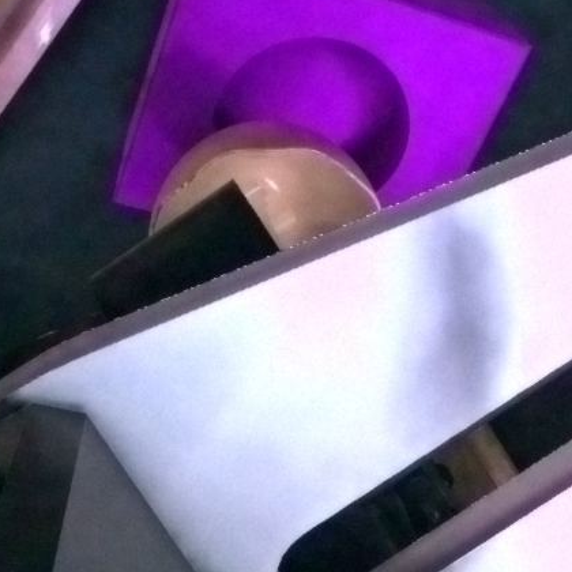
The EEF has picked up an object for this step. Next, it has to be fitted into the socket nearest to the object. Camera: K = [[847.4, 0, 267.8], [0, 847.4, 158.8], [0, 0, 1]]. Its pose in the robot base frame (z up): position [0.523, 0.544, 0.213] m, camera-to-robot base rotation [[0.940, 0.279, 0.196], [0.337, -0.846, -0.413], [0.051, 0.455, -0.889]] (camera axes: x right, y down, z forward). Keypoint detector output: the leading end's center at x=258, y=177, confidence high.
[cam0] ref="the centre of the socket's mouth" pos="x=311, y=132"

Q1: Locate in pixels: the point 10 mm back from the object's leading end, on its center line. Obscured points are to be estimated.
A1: x=261, y=200
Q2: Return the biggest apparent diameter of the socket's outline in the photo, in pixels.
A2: 199 px
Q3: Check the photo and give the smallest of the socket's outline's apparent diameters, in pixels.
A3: 178 px
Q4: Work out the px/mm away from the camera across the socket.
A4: 4.0
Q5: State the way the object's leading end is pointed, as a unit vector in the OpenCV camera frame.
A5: [-0.08, -0.47, 0.88]
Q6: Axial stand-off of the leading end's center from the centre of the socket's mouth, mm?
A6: 10.5 mm
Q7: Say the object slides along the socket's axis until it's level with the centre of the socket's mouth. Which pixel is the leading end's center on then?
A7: x=256, y=155
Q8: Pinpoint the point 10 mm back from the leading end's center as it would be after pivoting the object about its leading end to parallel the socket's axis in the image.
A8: x=260, y=200
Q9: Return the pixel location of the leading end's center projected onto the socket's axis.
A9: x=315, y=153
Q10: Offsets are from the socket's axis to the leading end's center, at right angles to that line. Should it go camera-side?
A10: Yes.
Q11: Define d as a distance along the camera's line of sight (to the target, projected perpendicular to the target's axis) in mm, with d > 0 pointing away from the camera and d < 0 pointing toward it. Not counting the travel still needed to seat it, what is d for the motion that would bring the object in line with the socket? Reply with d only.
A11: -3.7
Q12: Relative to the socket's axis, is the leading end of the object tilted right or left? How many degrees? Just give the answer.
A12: left, 1°
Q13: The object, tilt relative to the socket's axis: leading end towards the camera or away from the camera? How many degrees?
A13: towards, 1°
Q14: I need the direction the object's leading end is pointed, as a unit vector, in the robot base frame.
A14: [-0.03, 0.01, -1.00]
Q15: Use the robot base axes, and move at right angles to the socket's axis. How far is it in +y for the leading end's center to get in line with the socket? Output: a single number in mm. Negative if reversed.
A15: 9.4
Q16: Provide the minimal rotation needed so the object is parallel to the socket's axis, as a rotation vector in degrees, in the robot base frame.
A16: [0, -2, 0]
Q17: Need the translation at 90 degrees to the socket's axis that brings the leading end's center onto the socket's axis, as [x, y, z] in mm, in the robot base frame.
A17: [9.8, 9.4, 0.0]
